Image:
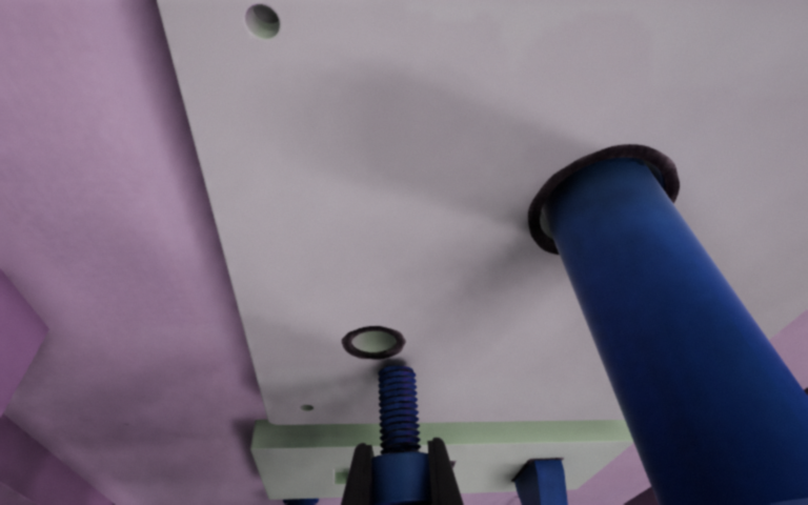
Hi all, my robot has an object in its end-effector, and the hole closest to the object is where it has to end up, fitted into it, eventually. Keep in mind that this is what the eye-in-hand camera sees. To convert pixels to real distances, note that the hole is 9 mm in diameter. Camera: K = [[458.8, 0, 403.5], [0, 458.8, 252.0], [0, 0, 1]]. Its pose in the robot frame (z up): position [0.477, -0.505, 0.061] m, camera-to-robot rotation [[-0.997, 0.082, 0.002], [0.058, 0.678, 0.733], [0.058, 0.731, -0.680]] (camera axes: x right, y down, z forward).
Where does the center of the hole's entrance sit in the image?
(374, 343)

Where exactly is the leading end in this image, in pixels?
(396, 372)

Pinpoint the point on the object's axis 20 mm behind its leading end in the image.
(402, 475)

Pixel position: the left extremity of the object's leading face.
(377, 373)

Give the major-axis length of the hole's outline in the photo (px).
45 px

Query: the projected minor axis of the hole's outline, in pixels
24 px

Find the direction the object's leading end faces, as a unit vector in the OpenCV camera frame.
[-0.06, -0.83, 0.55]

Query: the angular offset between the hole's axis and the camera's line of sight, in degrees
58°

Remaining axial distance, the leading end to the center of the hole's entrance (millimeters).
1.8 mm

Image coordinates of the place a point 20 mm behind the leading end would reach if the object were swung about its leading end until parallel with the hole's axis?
(402, 471)

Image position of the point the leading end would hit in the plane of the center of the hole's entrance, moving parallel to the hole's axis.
(396, 364)

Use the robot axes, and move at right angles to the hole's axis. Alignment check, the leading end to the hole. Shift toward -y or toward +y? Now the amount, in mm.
-y, 9.1 mm

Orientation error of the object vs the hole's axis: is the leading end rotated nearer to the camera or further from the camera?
Nearer

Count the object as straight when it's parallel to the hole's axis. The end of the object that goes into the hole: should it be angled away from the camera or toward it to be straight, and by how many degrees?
Away from the camera, 9°

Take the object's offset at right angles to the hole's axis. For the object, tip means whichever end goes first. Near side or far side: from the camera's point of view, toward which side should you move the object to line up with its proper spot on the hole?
Near side

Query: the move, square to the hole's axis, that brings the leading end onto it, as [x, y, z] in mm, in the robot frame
[3.9, -9.1, 0.0]

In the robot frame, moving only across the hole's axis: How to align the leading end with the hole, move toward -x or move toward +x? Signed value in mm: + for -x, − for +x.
-3.9

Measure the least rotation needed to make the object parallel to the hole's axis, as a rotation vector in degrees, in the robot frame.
[9, 0, 0]
